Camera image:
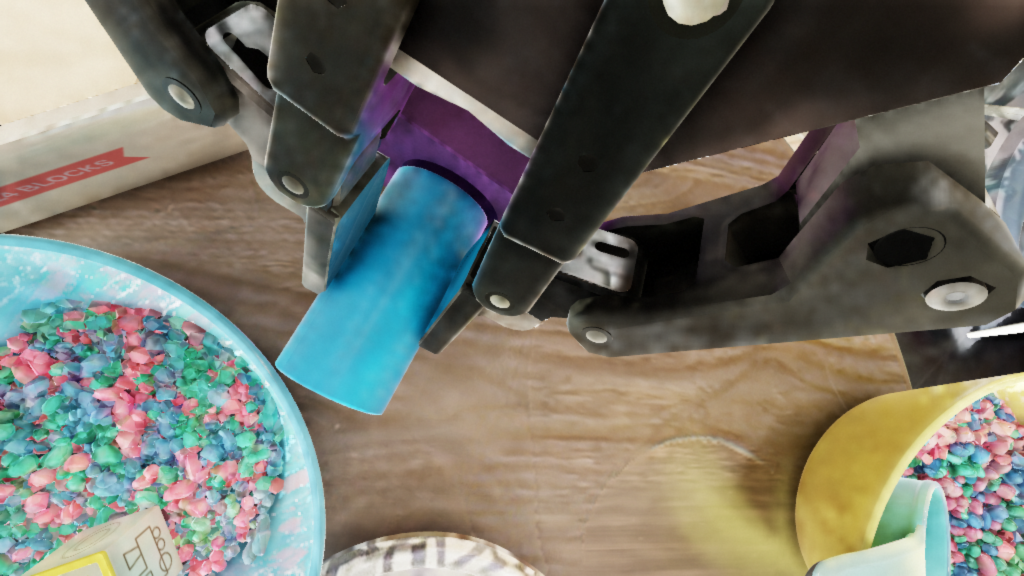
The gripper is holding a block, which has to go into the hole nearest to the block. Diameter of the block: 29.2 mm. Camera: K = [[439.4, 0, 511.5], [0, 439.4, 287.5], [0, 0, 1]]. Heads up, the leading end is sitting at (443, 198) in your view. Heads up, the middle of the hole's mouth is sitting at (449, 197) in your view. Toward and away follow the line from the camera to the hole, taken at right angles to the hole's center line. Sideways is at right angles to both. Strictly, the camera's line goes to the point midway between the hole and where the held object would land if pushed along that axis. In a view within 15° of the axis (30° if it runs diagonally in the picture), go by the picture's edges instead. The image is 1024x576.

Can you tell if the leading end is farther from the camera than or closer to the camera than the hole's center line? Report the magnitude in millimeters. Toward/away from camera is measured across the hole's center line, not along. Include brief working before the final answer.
Leading end at (443, 198), hole at (449, 197)
Gap along the axis ≈ 2.4 mm
Pushed straight in, it lands at (447, 191)
Its miss has a component of 3.3 px closer to the camera
Scale that way ≈ 1.35 px/mm
Offset = 3.3 / 1.35 = 2.4 mm
Answer: 2.4 mm closer
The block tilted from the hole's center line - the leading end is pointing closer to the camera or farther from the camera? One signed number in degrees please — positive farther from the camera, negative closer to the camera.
-3
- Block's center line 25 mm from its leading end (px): (399, 272)
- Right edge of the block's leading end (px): (486, 225)
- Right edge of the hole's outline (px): (494, 226)
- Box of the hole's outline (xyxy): [401, 159, 497, 229]
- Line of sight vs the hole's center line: 67 degrees
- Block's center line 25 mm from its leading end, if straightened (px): (397, 271)
